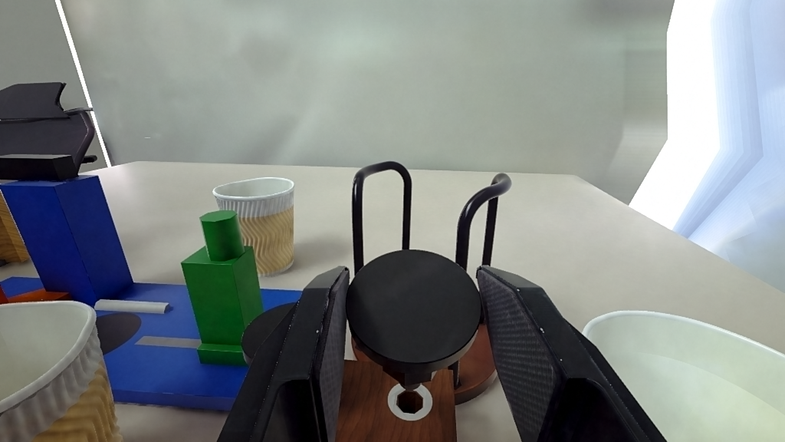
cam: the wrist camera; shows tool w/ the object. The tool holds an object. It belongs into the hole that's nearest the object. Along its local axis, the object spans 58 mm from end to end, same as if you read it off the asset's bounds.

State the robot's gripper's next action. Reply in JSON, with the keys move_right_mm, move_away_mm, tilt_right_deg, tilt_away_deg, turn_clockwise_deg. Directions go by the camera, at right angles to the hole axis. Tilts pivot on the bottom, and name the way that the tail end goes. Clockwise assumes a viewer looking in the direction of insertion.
{"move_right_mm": 0.2, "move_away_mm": 6.1, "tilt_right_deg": 0, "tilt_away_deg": 20, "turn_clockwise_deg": 0}
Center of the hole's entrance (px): [410, 399]
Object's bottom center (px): [409, 381]
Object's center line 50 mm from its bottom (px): [412, 312]
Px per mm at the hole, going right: 2.2
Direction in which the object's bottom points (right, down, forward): [0.02, 0.76, 0.65]
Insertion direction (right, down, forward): [0.00, 0.93, 0.36]
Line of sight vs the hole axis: 40°
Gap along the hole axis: 17.4 mm
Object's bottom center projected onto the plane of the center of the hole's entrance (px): [409, 412]
